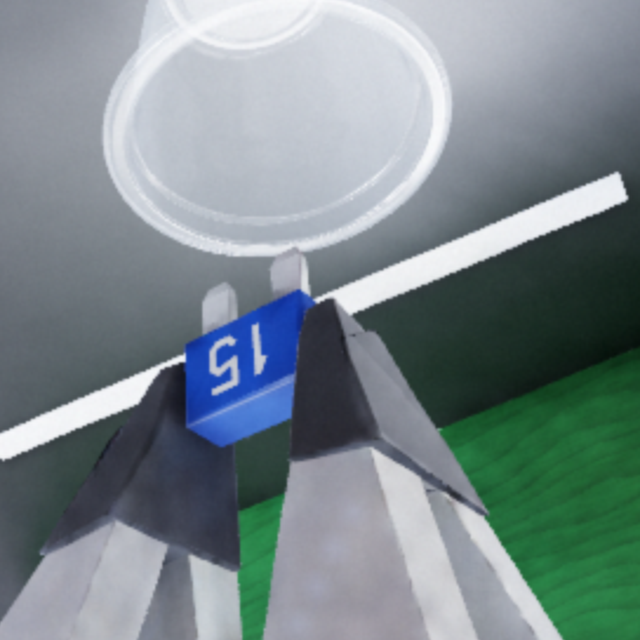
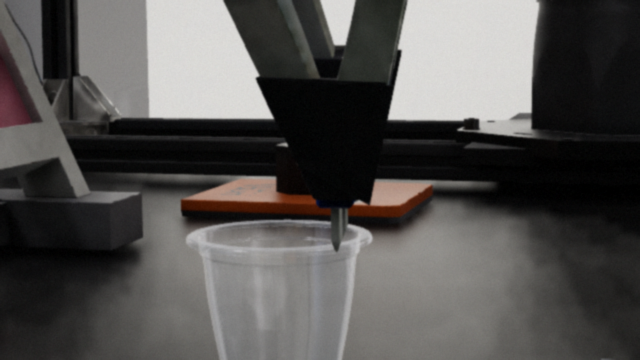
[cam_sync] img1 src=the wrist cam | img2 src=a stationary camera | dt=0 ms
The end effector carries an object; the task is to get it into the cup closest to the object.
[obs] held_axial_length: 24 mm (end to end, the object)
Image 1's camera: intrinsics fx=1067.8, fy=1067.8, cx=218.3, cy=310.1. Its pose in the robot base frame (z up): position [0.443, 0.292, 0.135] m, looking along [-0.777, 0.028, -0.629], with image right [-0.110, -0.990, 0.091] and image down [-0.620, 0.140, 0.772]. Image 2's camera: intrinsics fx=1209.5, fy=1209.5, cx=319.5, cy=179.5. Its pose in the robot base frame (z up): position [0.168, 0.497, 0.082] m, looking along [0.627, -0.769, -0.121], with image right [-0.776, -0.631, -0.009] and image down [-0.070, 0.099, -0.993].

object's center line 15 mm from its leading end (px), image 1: (257, 357)
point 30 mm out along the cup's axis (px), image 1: (314, 330)
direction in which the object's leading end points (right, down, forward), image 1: [-0.03, -0.80, 0.60]
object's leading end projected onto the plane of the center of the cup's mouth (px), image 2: (339, 246)
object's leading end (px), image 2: (339, 243)
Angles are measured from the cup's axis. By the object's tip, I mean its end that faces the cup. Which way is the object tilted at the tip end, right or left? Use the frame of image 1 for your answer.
Right
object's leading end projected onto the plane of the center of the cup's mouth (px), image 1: (251, 265)
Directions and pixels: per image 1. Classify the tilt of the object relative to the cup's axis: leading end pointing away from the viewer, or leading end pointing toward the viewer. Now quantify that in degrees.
2° toward
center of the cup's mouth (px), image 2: (279, 233)
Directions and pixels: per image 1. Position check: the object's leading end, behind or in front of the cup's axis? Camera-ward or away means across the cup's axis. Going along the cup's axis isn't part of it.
behind
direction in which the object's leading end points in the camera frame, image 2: [0.02, 0.98, 0.19]
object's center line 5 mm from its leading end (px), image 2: (339, 221)
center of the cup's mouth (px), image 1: (279, 141)
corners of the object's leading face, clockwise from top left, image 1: (204, 289), (295, 242), (301, 247), (210, 293)
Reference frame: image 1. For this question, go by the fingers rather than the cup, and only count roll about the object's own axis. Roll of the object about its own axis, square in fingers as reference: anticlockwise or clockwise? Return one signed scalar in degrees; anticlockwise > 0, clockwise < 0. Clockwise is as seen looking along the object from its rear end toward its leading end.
0
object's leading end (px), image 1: (251, 268)
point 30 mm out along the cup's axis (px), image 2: (277, 105)
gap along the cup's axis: 0.6 mm
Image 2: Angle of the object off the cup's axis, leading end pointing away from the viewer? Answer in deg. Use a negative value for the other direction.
+4
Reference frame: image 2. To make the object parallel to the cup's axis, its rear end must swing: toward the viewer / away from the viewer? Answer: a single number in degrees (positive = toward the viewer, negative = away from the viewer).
-4
